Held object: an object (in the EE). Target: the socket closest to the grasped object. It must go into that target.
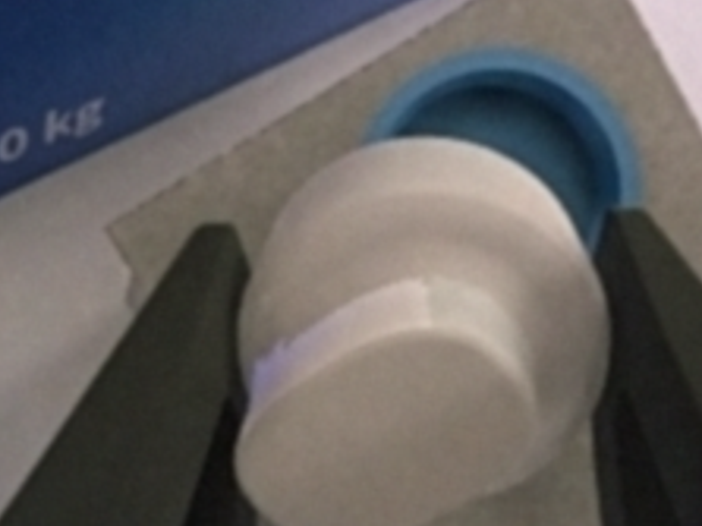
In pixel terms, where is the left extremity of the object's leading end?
[261, 294]
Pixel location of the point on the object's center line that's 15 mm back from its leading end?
[421, 370]
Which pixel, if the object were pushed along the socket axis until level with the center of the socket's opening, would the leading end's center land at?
[418, 273]
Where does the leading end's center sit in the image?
[420, 295]
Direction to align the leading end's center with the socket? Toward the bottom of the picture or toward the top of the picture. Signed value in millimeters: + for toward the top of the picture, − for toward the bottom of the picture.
11.1
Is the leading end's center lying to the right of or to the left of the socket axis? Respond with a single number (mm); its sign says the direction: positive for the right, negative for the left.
-10.9
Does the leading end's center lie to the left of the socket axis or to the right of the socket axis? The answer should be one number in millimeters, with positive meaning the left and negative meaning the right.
10.9
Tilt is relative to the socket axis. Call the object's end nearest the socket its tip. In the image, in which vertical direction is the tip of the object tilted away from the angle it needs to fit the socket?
Up
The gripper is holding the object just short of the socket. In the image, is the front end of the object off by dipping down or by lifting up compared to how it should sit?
up
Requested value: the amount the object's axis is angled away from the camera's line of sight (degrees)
26
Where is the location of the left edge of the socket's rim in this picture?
[370, 196]
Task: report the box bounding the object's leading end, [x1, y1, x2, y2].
[260, 137, 583, 426]
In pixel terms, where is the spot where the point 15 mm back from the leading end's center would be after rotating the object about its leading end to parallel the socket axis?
[422, 312]
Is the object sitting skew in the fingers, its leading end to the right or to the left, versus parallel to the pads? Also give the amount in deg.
0°
